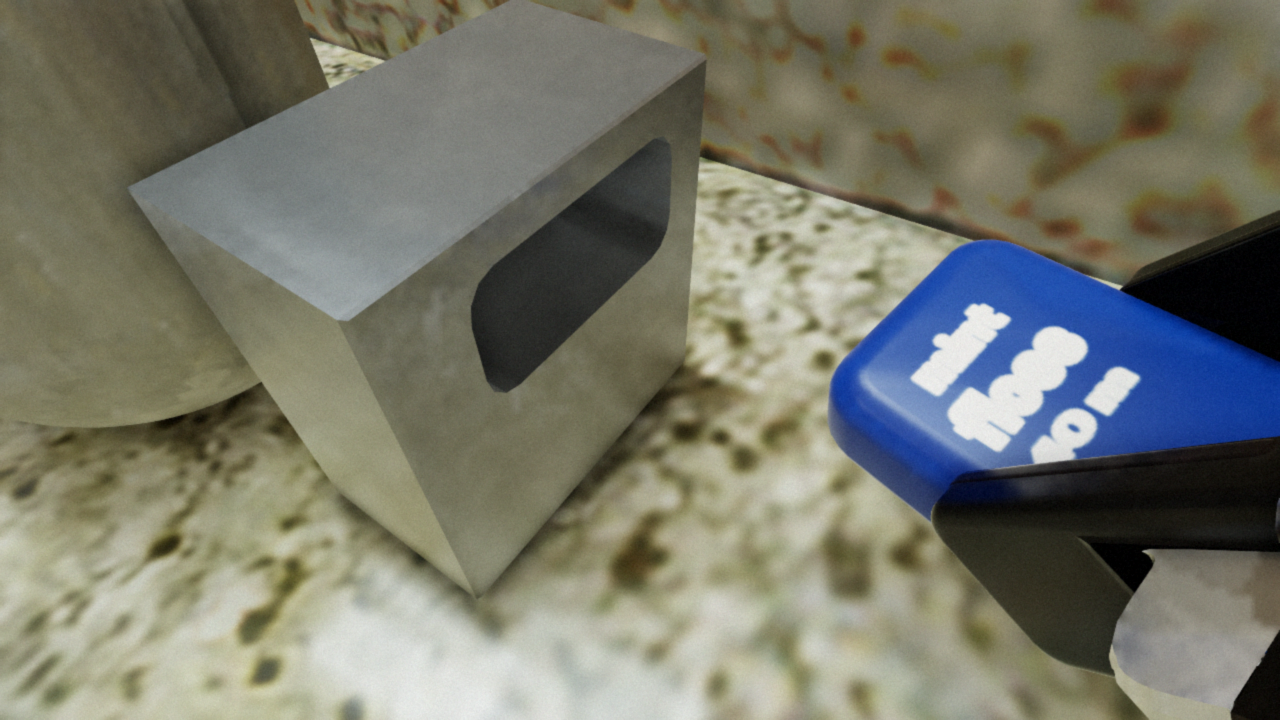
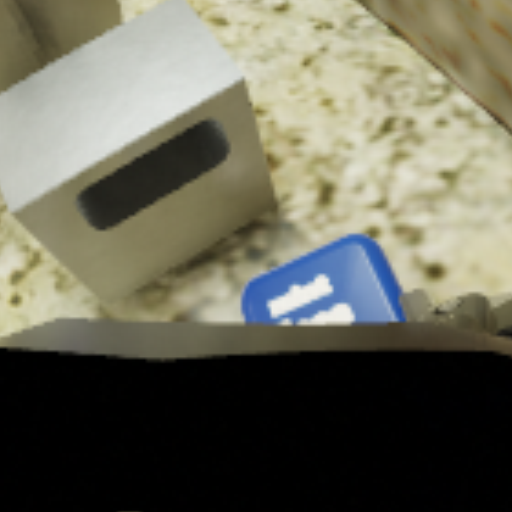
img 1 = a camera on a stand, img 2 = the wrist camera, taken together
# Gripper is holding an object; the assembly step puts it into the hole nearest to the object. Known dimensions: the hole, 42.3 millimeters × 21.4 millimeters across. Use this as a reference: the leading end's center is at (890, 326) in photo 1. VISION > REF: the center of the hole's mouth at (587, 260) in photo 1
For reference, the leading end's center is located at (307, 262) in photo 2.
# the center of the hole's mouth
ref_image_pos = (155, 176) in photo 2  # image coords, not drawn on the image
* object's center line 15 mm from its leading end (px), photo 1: (989, 385)
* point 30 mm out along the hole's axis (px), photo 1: (783, 353)
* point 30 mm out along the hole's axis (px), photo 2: (210, 268)
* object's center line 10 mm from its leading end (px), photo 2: (320, 298)
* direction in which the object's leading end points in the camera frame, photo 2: [-0.29, -0.78, 0.55]
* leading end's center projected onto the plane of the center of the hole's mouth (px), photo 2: (230, 152)
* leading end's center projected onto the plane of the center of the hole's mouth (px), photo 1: (667, 231)

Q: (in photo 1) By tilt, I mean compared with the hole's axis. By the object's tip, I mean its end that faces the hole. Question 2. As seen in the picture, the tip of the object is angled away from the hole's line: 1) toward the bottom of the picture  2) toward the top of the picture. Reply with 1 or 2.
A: 2

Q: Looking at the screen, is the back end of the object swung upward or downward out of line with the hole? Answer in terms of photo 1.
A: downward

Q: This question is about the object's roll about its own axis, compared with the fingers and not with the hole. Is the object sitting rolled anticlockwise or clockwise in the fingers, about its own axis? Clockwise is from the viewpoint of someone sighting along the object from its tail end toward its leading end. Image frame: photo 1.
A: anticlockwise

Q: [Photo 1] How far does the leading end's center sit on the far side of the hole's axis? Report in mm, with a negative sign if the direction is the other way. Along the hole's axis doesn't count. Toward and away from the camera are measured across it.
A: 20.4

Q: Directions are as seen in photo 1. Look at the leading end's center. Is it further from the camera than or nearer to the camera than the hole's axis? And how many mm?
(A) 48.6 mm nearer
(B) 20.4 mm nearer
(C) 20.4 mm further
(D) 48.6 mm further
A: C

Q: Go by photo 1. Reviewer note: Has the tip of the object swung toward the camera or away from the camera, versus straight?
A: The tip has swung 11° away from the camera.

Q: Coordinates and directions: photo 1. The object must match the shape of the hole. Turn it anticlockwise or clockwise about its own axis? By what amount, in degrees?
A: 13° clockwise

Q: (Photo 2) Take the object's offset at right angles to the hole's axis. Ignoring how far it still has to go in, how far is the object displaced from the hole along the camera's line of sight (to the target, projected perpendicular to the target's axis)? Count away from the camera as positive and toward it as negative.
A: +10.0 mm

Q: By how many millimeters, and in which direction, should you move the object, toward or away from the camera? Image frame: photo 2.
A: 10.0 mm toward the camera
